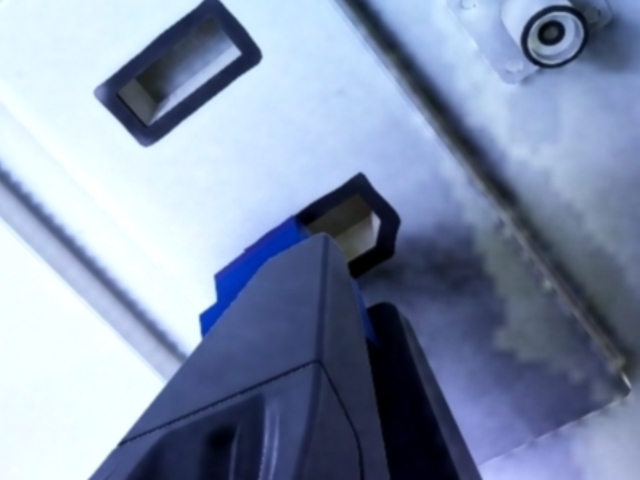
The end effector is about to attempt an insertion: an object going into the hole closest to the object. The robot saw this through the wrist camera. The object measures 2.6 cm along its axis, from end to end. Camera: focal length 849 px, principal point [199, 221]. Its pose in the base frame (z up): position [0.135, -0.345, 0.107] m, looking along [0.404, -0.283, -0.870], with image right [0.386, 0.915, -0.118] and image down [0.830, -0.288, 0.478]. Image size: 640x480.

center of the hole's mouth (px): [328, 245]
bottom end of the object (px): [268, 260]
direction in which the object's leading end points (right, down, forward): [-0.06, -0.54, 0.84]
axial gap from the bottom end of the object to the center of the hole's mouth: 3 mm
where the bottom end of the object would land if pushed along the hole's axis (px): [269, 250]
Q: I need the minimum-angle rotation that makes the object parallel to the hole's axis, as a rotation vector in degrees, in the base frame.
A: [8, -7, 0]
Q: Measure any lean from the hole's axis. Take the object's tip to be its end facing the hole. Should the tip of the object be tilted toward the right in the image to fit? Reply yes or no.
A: yes
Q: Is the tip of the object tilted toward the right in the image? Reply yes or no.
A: no
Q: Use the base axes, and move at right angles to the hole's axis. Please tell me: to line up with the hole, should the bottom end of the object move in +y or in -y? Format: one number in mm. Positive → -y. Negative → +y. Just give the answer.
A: -9
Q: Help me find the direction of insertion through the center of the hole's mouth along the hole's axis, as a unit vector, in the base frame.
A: [0.00, 0.00, -1.00]
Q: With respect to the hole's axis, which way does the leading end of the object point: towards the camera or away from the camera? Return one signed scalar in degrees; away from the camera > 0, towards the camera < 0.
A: -4
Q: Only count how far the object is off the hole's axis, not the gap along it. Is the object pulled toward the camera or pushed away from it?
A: pushed
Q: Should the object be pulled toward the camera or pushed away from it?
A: pulled
